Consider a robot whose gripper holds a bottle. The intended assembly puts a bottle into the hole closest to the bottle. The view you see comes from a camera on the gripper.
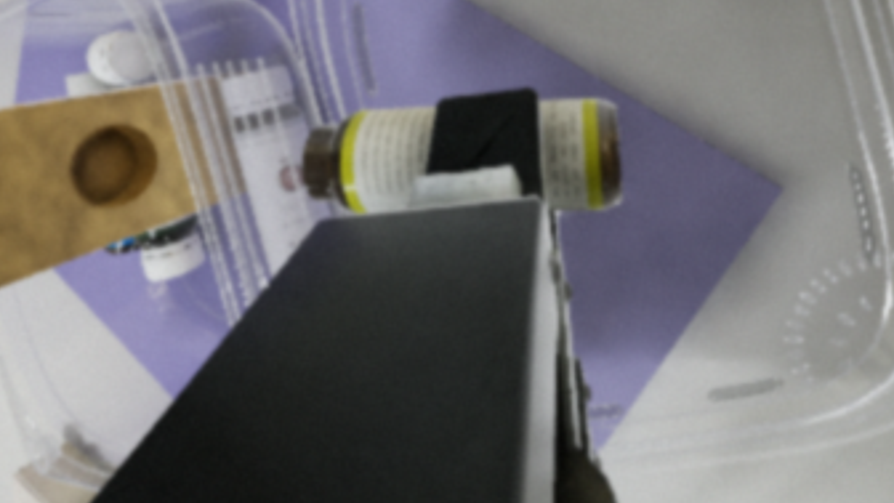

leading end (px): x=322, y=162
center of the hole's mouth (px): x=116, y=165
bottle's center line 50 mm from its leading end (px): x=527, y=155
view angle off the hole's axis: 29 deg
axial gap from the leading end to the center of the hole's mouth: 84.1 mm
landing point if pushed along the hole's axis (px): x=116, y=163
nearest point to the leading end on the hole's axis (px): x=323, y=164

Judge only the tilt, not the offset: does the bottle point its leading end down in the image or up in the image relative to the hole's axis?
down

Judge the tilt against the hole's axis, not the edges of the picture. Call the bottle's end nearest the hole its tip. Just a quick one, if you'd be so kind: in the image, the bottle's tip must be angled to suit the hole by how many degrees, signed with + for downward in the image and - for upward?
-2°

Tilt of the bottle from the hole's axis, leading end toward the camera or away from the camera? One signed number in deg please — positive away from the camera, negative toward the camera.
-15

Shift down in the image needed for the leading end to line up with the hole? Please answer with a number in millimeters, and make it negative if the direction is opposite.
+0.4

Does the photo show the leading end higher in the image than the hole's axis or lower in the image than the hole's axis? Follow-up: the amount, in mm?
higher, 0.4 mm

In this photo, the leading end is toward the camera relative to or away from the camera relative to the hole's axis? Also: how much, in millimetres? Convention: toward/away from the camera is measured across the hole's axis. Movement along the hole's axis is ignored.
toward, 0.1 mm
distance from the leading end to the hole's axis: 0.4 mm
